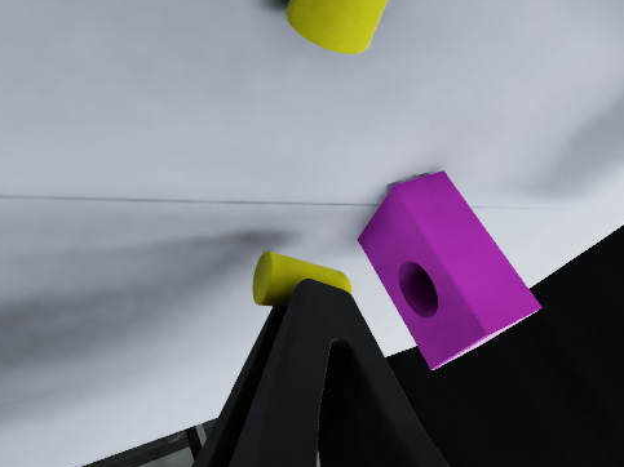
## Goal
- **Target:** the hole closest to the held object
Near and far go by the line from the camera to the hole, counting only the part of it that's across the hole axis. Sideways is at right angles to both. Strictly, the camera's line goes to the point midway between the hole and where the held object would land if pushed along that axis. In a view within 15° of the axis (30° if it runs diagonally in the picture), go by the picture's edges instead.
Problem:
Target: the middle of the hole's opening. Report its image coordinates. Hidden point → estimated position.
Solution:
[417, 289]
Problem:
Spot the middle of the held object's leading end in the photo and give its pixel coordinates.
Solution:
[349, 293]
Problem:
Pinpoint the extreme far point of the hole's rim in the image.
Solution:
[402, 294]
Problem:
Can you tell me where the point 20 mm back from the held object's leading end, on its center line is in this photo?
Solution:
[278, 280]
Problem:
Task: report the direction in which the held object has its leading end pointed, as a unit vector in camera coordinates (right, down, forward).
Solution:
[0.90, 0.25, 0.36]
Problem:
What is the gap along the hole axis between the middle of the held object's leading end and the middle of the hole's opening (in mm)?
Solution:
21.2 mm
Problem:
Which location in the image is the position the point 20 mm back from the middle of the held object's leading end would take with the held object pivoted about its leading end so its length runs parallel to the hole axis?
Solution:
[280, 320]
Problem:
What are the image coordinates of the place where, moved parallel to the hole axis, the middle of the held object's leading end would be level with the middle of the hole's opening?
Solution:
[412, 267]
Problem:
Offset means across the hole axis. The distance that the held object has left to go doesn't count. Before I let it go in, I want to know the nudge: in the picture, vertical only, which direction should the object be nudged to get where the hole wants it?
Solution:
Down
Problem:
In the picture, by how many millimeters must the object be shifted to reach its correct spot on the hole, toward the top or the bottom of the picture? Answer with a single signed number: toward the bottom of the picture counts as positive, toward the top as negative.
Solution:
+5.8 mm
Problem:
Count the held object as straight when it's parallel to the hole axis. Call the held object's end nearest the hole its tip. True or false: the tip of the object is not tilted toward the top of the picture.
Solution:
True
